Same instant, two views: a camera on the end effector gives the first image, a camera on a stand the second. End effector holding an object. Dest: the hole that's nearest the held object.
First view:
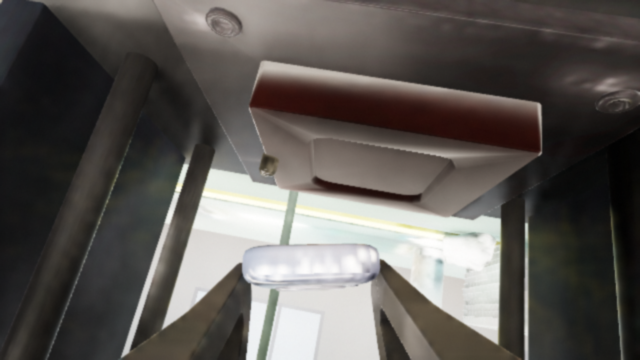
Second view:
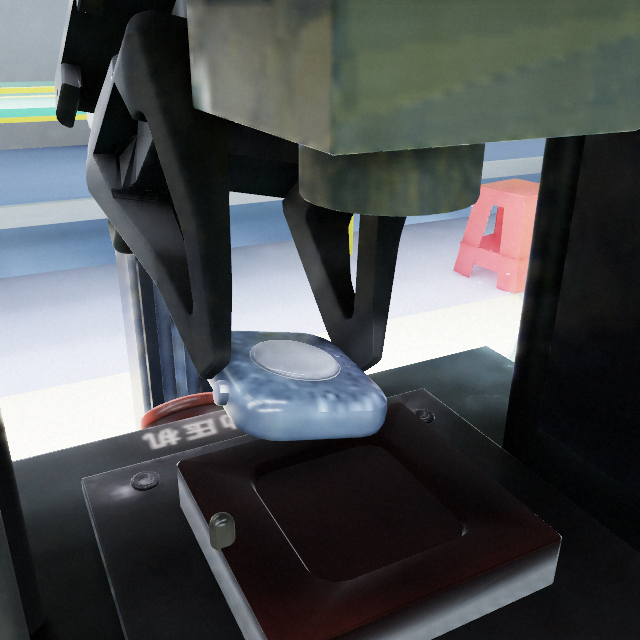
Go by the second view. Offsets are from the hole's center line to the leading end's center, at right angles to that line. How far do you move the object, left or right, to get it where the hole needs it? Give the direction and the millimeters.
18.3 mm right

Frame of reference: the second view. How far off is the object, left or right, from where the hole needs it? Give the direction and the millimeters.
18.3 mm left

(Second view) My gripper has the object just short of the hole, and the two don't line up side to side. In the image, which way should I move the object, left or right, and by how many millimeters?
Right, 18.3 mm

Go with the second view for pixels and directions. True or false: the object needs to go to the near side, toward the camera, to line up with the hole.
False

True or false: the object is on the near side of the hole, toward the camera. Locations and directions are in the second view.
True

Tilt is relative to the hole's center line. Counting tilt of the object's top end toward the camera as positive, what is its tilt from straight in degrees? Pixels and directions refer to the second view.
-4.7°

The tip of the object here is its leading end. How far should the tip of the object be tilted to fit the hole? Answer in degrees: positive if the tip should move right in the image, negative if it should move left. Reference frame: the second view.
+10.9°
